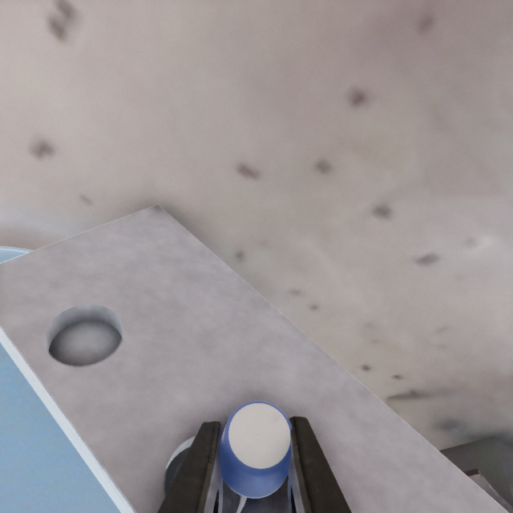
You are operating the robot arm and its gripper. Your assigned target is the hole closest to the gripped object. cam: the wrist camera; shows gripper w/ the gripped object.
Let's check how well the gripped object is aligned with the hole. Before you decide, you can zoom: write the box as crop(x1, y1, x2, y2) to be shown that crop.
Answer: crop(100, 253, 360, 513)
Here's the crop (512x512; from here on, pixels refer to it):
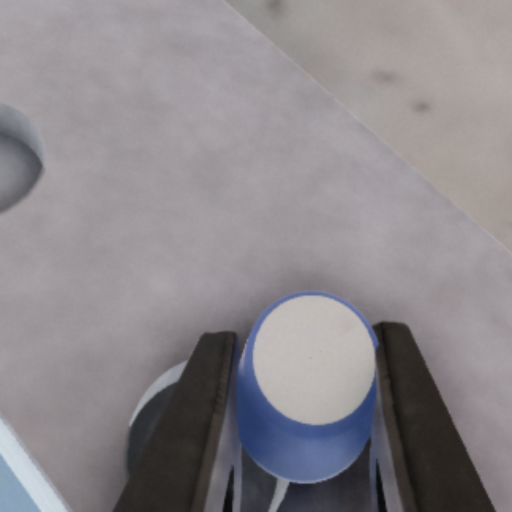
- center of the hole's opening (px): (211, 445)
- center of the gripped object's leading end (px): (303, 398)
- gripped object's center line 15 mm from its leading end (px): (314, 357)
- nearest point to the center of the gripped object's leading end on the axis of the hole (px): (224, 426)
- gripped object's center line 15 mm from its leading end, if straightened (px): (334, 360)
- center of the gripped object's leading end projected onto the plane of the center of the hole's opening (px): (286, 418)
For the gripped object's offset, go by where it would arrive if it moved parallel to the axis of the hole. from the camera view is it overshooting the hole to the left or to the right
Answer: to the right
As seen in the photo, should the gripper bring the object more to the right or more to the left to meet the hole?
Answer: It should bring it more to the left.
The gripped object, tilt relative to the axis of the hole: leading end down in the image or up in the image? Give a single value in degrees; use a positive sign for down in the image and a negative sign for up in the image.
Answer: 1
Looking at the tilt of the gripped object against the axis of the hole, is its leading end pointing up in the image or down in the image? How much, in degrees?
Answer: down, 1°
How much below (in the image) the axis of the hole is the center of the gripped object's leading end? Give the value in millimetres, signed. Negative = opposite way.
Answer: -4.1
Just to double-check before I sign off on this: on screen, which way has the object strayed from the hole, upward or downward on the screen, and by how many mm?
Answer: Upward, 4.1 mm
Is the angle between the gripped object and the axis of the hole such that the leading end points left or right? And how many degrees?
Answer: right, 10°
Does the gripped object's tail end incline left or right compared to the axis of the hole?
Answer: left
